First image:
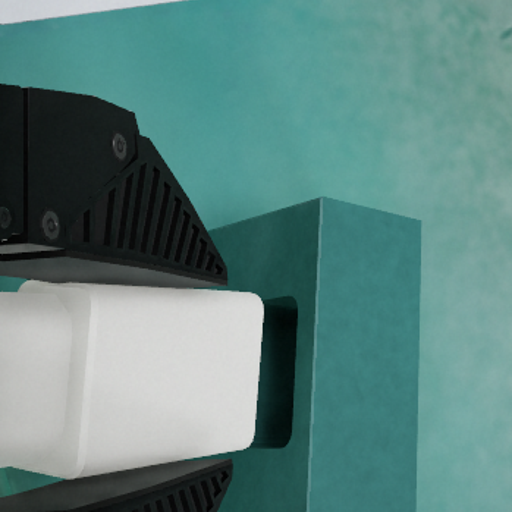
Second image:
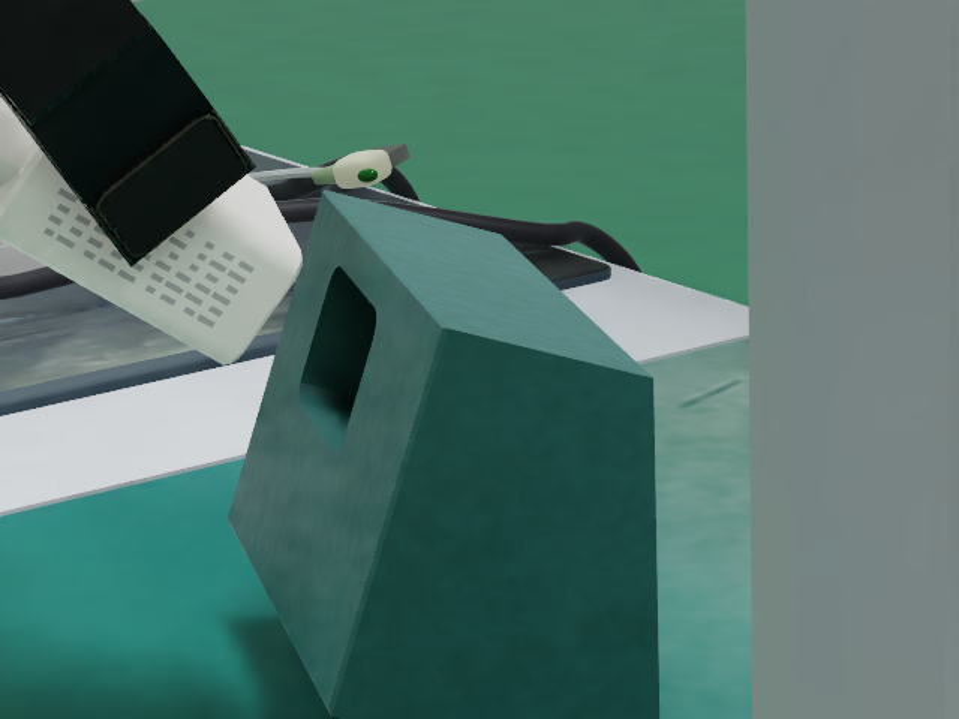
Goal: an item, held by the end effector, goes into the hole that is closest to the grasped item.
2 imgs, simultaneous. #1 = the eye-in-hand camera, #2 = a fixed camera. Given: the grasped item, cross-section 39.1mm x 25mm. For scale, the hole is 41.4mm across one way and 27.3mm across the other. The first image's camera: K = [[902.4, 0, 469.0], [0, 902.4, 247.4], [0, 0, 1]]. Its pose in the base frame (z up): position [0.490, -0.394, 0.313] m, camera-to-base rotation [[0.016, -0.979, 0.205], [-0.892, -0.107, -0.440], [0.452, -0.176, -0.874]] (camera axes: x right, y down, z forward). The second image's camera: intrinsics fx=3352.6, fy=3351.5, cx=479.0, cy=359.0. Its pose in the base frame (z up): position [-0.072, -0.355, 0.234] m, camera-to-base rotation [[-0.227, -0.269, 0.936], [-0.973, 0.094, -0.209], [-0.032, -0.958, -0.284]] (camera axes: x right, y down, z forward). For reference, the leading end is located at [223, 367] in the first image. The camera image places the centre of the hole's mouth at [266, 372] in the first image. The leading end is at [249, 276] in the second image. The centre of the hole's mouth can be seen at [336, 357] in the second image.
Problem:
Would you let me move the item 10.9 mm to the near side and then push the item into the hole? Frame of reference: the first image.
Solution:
Not yet. That move goes the wrong way. Swing the item's rear end 5° toward the top of the picture and 17° to the far side, pivoting on its leading end. Roll it 8° counterclockwise, as seen from its rear end. Move the item 10.9 mm to the far side. Then push it straight in.

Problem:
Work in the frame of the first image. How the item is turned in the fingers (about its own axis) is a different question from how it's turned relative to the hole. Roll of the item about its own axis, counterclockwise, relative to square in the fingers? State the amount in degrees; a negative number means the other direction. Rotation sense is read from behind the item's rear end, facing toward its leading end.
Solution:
-8
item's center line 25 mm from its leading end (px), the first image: [148, 371]
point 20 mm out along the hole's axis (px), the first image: [201, 367]
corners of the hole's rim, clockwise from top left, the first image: [243, 303], [298, 293], [291, 448], [235, 448]
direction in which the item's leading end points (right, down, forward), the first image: [0.45, 0.08, 0.89]
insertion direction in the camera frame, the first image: [0.69, 0.16, 0.70]
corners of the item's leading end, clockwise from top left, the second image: [267, 181], [311, 262], [230, 376], [191, 289]
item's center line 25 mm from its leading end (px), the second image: [135, 210]
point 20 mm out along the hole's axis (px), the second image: [232, 332]
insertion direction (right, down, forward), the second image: [0.93, 0.22, 0.29]
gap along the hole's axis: 19.9 mm
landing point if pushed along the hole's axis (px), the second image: [353, 301]
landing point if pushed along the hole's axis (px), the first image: [289, 372]
